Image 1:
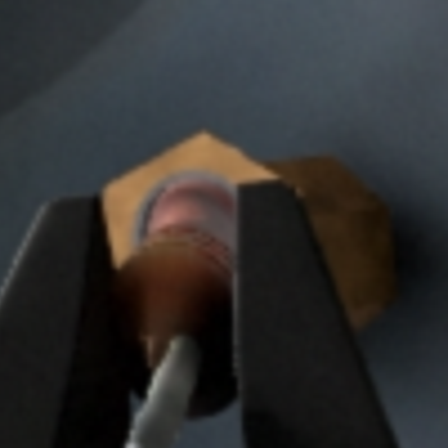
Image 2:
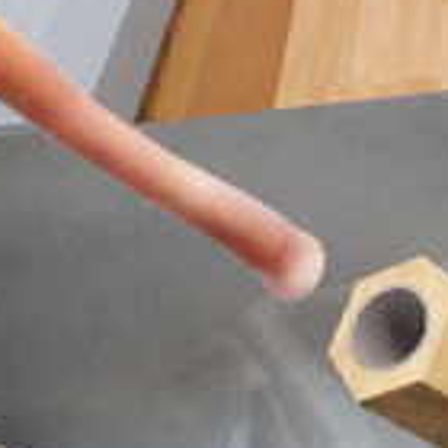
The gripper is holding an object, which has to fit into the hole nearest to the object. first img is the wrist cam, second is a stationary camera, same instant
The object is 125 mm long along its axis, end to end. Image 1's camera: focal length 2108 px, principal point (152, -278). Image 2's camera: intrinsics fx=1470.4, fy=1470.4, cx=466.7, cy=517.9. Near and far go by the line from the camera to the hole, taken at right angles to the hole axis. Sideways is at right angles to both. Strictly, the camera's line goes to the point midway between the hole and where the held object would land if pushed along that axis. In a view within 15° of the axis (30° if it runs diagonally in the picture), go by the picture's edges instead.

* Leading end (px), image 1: (203, 235)
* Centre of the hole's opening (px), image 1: (202, 246)
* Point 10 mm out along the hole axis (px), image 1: (202, 239)
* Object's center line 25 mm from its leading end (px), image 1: (199, 253)
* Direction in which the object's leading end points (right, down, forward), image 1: [0.04, 0.18, 0.98]
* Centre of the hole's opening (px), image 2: (388, 328)
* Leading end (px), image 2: (303, 274)
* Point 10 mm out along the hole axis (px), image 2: (347, 302)
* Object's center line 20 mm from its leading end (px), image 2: (198, 199)
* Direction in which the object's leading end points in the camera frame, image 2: [0.62, 0.39, 0.68]
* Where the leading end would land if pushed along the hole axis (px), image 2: (387, 328)
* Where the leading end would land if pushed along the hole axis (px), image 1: (203, 249)
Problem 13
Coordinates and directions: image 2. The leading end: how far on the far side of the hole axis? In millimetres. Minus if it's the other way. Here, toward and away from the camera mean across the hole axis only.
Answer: 0.3
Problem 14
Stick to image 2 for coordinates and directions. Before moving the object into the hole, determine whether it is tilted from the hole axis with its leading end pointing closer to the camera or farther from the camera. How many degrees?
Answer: 7° closer
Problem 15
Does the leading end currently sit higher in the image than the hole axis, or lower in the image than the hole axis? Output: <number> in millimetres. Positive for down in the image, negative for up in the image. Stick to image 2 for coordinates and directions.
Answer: 0.0
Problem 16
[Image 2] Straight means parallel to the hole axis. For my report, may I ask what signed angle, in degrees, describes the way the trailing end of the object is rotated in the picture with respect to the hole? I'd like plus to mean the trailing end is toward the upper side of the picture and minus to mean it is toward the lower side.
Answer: +3°
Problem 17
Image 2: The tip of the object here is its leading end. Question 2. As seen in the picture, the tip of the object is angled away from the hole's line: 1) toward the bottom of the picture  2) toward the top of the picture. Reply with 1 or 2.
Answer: 1
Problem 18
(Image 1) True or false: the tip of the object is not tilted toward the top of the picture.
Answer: False
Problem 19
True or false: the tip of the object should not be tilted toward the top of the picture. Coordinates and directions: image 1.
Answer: True
